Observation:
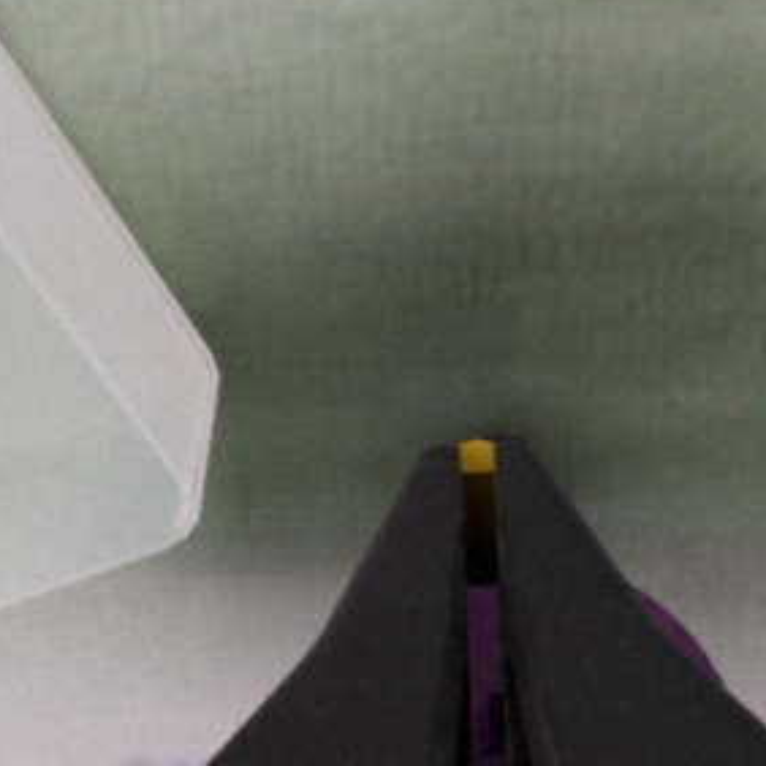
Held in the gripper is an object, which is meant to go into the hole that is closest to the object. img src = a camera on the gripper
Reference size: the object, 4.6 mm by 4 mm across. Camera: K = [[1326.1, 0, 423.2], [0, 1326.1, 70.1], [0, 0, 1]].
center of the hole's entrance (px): (509, 723)
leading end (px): (481, 564)
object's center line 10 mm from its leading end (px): (477, 472)
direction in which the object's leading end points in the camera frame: [0.05, 0.90, 0.42]
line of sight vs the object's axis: 44 degrees
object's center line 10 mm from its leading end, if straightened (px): (477, 474)
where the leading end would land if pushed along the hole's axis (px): (485, 672)
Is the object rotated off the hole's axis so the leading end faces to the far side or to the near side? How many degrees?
1 degree to the near side
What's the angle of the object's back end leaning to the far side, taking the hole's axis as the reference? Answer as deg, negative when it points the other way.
1
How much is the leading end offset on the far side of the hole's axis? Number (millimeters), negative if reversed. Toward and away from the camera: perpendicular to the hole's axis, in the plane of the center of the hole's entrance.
5.1
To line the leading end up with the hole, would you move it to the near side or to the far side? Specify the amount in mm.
5.1 mm to the near side
